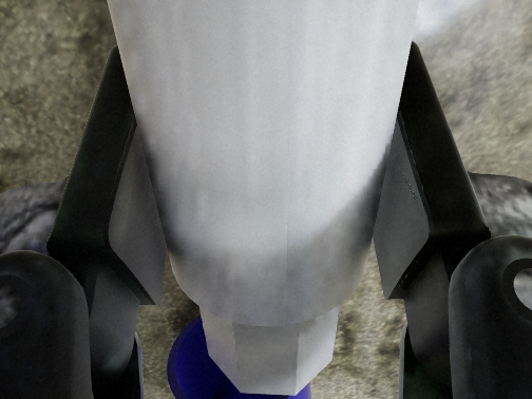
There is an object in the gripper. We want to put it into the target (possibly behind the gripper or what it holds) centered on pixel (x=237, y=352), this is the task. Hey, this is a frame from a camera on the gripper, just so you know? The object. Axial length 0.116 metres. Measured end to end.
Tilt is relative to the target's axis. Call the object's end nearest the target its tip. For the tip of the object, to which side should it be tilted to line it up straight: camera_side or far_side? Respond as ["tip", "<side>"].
["tip", "camera_side"]
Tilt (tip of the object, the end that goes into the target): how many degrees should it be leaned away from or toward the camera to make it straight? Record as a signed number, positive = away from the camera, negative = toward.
-8°
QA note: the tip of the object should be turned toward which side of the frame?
Right
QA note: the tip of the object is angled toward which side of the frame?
Left
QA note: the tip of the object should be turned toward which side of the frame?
Right
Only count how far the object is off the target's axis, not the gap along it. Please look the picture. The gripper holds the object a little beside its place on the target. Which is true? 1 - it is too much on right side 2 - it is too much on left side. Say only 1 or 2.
1
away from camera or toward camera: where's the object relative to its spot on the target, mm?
toward camera, 3.2 mm
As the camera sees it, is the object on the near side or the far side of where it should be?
the near side
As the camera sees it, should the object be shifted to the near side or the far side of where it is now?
the far side
